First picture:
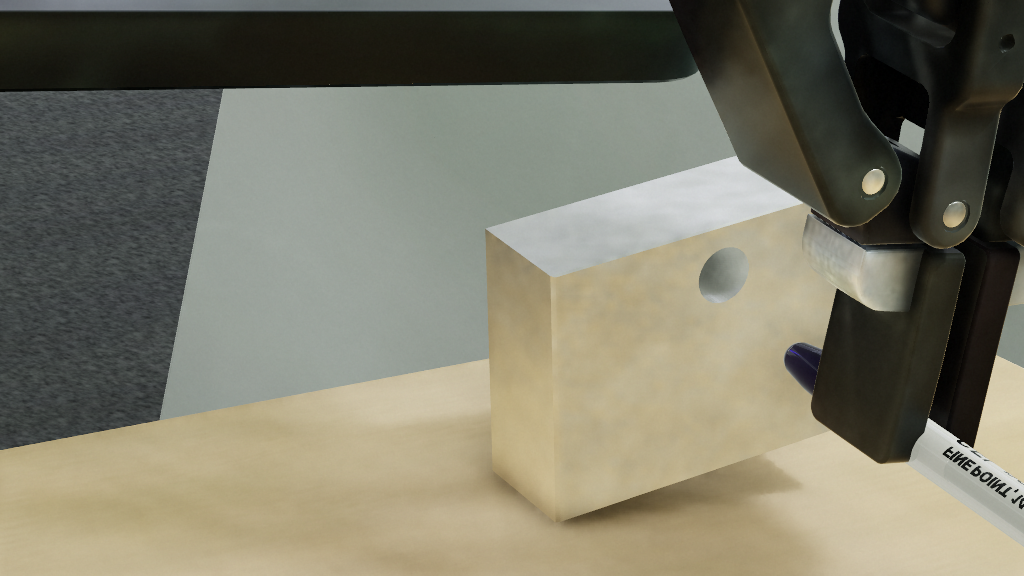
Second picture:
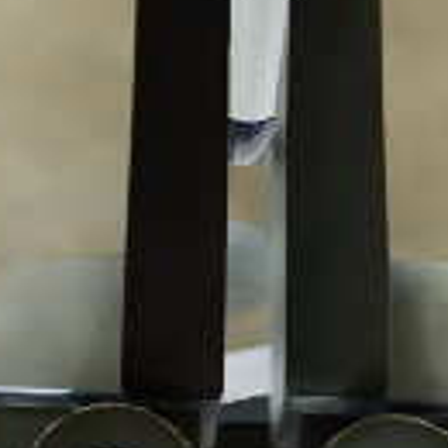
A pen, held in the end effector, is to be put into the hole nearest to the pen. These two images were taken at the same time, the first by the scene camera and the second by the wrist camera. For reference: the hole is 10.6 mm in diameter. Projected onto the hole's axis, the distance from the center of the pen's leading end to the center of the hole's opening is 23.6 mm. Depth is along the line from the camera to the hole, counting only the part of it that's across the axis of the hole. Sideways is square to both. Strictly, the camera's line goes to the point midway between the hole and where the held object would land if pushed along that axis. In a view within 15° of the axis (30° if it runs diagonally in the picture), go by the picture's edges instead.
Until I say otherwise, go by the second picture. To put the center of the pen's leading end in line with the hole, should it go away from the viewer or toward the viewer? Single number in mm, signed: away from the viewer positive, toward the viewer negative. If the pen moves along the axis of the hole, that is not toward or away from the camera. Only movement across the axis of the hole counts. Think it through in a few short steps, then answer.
The second picture: leading end at (242, 143), hole at (231, 266)
The first picture: leading end at (793, 354), hole at (723, 275)
Let g be the gap along the axis, d the offset away from the second picture's camera, and s the offset to the right in the second picture
s ≈ 0.1 mm
In the second picture it looks 12.1 mm out along the axis: 0.31 g + 0.95 d = 12.1
In the first picture it looks 17.5 mm out along the axis: 0.68 g + 0.31 d - 0.67 s = 17.5
Solving: g = 23.5 mm, d = 5.1 mm
=> -5.1

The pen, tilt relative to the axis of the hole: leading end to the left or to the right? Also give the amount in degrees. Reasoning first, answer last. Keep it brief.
Leading end at (242, 143)
20 mm back along its center line: (253, 54)
If it were straight, that would be at (250, 55)
The difference has a component of 2.6 px to the right
At about 11.53 px/mm, that's 2.6 / 11.53 = 0.2 mm
Its back end leans asin(0.2 / 20) = 1° that way, so its leading end points to the left
=> 1° left

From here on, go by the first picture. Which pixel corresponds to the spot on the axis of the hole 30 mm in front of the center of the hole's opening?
(823, 342)

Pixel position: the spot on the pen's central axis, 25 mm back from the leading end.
(878, 414)

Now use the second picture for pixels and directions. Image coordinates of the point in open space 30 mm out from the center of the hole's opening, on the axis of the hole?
(239, 166)

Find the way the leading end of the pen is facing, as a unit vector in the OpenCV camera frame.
[-0.07, 0.42, 0.91]

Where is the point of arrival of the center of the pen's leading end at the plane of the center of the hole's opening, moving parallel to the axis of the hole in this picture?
(235, 224)

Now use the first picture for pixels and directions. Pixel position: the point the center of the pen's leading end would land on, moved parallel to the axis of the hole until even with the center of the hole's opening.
(716, 300)

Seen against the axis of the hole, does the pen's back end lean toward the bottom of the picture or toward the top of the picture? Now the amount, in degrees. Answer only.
0°
